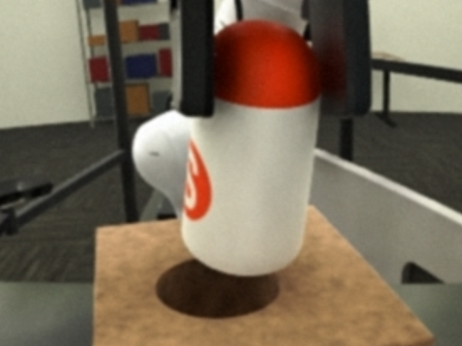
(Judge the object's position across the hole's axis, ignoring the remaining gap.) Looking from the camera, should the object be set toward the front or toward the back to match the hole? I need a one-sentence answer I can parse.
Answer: It should be set toward the front.

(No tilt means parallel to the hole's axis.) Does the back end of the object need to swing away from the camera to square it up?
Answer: Yes

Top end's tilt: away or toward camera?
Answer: toward

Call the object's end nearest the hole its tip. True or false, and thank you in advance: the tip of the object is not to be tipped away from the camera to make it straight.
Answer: True

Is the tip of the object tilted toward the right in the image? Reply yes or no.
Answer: no

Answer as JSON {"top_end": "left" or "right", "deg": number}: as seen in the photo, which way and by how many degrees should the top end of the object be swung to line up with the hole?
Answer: {"top_end": "left", "deg": 6}

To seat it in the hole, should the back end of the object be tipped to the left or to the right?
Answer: left

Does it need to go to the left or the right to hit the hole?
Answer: left

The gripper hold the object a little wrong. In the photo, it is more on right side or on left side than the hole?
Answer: Right side

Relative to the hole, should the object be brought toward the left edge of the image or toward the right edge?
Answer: It should be brought toward the left edge.
